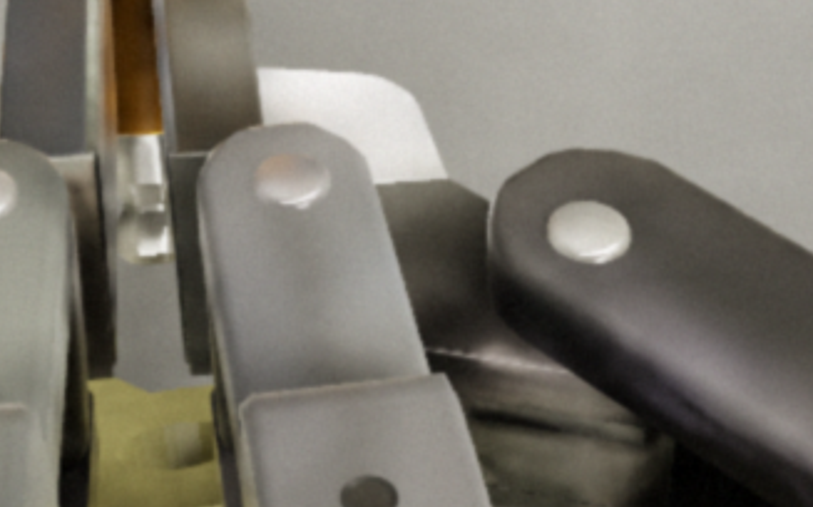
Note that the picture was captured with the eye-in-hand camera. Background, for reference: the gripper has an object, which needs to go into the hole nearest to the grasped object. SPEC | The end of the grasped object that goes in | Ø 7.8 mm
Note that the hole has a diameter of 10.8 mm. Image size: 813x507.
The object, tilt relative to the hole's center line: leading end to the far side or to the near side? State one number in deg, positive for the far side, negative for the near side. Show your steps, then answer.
Leading end at (154, 260)
10 mm back along its center line: (145, 145)
If it were straight, that would be at (136, 148)
The difference has a component of 2.4 px to the far side
At about 2.49 px/mm, that's 2.4 / 2.49 = 1.0 mm
Its tail end leans asin(1.0 / 10) = 6° that way, so its leading end points to the near side
Answer: -6

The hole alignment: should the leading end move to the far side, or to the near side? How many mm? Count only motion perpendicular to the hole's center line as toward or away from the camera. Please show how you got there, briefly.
Leading end at (154, 260), hole at (178, 445)
Gap along the axis ≈ 15.9 mm
Pushed straight in, it lands at (182, 436)
Its miss has a component of 8.5 px to the far side
Scale that way ≈ 4.18 px/mm
Offset = 8.5 / 4.18 = 2.0 mm
Answer: Near side, 2.0 mm
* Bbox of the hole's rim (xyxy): [117, 421, 240, 470]
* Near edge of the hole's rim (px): (182, 468)
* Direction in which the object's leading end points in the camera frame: [0.08, 1.00, 0.03]
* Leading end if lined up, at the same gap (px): (149, 267)
